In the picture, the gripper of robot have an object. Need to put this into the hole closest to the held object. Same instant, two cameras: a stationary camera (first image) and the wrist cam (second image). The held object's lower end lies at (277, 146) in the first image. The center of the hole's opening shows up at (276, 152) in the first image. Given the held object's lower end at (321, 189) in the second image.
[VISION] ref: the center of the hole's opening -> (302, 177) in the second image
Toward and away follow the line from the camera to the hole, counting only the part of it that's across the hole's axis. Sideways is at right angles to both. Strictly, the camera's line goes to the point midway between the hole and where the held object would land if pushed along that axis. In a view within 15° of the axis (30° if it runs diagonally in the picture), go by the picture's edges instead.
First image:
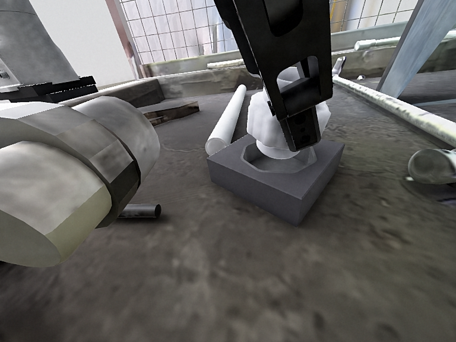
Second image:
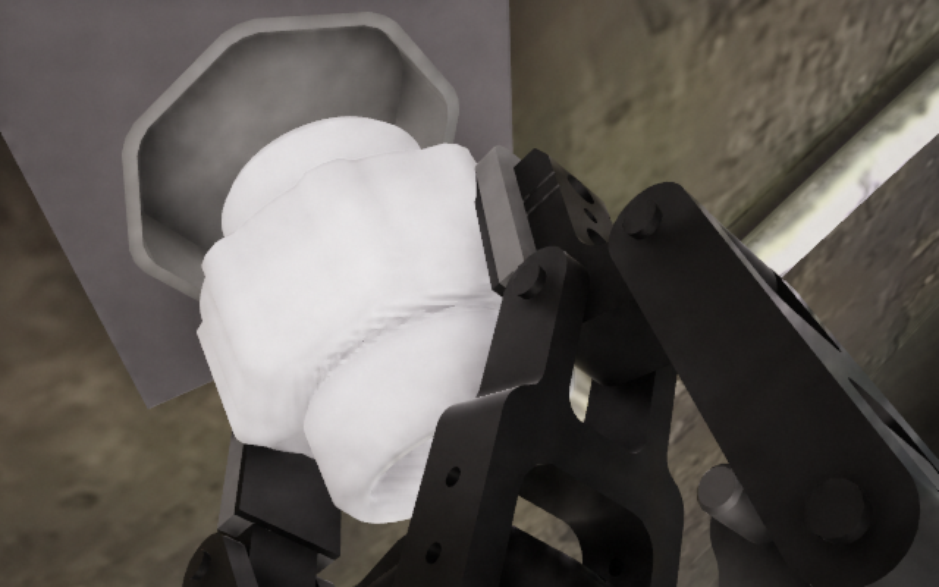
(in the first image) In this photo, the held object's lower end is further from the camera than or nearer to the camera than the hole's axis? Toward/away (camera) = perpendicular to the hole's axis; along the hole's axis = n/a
Further
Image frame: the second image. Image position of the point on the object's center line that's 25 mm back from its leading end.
(368, 283)
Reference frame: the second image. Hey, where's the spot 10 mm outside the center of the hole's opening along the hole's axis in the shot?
(321, 204)
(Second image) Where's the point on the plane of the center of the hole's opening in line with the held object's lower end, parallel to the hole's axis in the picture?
(310, 173)
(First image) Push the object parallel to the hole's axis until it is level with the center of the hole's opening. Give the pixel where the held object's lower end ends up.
(277, 151)
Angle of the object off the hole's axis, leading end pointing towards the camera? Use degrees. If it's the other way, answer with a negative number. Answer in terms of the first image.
-9
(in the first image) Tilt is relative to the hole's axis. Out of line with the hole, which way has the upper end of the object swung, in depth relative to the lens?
Toward the lens
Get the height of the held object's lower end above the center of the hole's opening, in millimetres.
6.0 mm
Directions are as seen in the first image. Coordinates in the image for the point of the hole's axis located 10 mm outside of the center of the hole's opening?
(277, 143)
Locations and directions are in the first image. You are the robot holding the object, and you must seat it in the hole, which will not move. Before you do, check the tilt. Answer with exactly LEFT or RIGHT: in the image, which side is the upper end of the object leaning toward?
RIGHT
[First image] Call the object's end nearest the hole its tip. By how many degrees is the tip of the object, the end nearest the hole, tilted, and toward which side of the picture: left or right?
8° to the left
